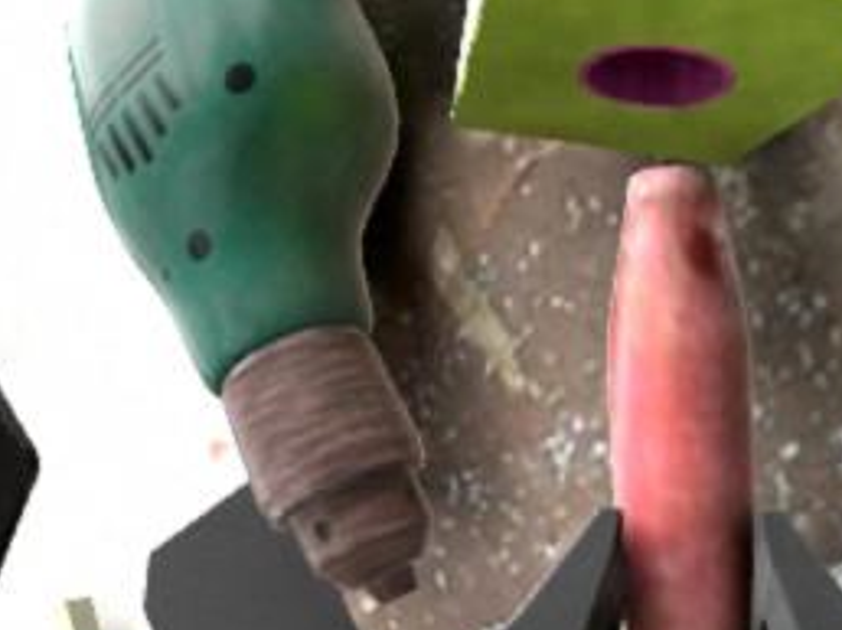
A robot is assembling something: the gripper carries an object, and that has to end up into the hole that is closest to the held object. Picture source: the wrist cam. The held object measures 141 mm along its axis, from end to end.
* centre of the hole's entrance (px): (655, 79)
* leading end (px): (671, 179)
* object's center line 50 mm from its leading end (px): (680, 530)
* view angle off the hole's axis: 68 deg
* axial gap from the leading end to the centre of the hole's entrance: 15.5 mm
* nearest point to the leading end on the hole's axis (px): (649, 178)
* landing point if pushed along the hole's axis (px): (676, 80)
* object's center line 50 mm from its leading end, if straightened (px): (651, 529)
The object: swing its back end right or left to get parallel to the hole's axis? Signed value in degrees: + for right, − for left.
-5
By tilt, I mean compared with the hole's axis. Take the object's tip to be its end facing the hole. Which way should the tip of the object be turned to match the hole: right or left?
Right
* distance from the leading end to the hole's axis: 3.1 mm
